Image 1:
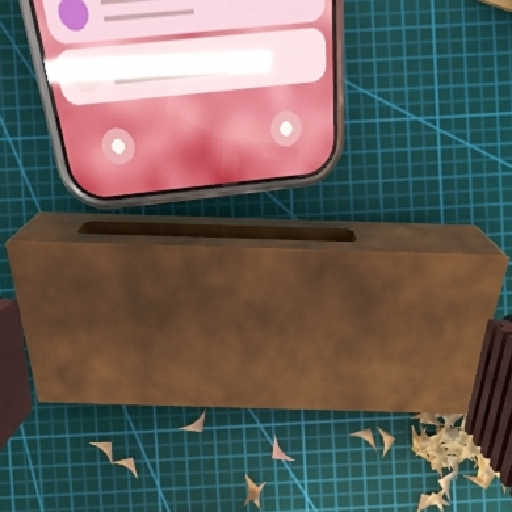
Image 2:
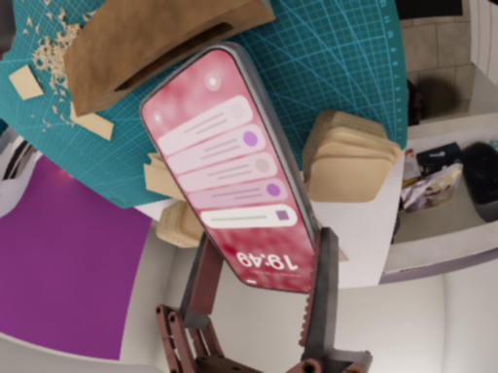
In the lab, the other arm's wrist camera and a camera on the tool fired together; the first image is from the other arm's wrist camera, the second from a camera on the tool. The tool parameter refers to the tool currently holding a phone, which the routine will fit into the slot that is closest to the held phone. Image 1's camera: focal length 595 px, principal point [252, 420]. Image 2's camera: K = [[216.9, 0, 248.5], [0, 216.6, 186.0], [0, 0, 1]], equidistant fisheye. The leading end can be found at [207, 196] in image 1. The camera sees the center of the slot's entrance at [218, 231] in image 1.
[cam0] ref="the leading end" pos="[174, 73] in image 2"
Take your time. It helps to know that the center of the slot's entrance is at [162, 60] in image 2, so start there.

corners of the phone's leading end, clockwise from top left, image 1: [92, 206], [315, 181], [324, 186], [89, 212]
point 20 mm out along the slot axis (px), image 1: [218, 152]
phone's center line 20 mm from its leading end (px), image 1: [198, 113]
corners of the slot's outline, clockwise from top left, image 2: [111, 91], [224, 21], [236, 27], [127, 89]
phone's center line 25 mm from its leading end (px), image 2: [196, 118]
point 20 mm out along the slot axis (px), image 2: [174, 97]
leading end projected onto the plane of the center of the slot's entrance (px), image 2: [170, 58]
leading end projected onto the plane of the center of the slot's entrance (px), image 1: [208, 228]
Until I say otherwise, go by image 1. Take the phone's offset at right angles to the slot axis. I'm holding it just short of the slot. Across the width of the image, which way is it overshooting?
To the left.
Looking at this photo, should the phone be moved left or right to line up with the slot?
It should be moved right.
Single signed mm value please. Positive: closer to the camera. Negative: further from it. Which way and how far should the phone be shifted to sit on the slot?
2.6
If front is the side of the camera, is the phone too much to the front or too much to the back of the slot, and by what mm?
Too much to the back, 2.6 mm.
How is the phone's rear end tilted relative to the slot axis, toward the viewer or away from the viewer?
away
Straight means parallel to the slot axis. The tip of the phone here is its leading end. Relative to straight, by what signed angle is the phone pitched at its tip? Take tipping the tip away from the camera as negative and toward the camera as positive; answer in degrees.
+5°
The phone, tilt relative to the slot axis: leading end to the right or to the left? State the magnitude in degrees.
6 degrees right
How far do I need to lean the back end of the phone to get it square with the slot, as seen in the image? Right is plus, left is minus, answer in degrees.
6°
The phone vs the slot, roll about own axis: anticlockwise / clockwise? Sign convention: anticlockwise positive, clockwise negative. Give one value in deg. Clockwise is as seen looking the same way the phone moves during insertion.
+10
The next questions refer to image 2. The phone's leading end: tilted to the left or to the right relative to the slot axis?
left
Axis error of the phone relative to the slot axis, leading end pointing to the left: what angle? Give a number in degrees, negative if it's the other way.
+8
